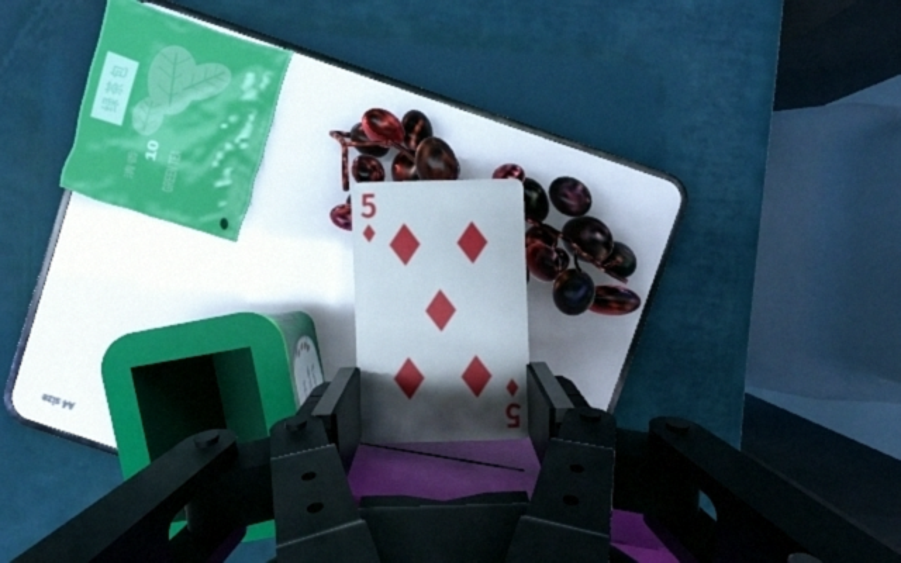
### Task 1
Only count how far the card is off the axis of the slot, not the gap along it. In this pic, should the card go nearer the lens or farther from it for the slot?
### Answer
Farther

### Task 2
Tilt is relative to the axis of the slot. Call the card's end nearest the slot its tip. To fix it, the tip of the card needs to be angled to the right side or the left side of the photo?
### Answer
It needs to be angled to the left side.

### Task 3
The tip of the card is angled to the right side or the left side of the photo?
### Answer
It is angled to the right side.

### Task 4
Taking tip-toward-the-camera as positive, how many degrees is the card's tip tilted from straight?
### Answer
2 degrees

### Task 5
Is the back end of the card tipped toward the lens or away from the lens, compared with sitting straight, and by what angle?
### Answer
Away from the lens, 2°

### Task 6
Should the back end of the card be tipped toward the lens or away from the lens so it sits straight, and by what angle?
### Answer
Toward the lens, 2°
